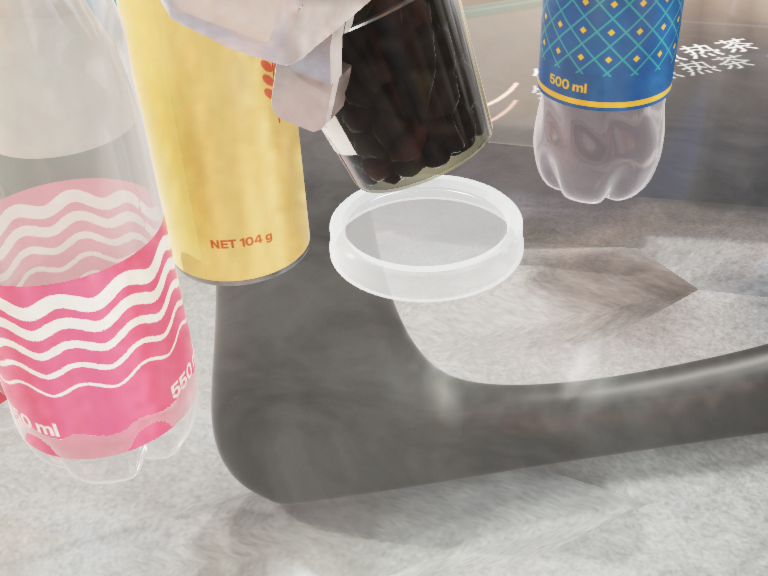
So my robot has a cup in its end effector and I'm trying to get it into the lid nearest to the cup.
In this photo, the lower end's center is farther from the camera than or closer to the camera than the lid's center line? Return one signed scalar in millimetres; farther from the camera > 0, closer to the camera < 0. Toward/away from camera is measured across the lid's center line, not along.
+2.8
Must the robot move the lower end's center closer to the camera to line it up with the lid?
yes
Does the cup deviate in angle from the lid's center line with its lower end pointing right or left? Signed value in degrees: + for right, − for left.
+21
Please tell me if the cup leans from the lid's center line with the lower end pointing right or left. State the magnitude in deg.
21° right
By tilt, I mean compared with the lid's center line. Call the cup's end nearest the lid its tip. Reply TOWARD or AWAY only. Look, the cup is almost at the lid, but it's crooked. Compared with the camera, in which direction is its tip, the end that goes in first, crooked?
TOWARD
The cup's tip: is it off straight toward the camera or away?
Toward, by 8°.
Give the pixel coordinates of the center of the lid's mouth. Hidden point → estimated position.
(425, 219)
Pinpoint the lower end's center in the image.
(424, 156)
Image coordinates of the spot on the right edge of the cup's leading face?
(493, 130)
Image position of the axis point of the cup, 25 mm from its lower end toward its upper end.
(396, 90)
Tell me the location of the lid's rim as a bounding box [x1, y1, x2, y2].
[342, 178, 509, 265]
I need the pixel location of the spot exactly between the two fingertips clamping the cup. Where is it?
(355, 70)
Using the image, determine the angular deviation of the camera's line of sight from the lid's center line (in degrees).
59
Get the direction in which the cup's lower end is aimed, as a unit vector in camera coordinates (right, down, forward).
[0.39, 0.82, 0.42]
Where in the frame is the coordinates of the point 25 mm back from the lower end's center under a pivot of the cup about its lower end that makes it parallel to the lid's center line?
(423, 88)
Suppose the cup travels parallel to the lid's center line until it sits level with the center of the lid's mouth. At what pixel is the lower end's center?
(425, 215)
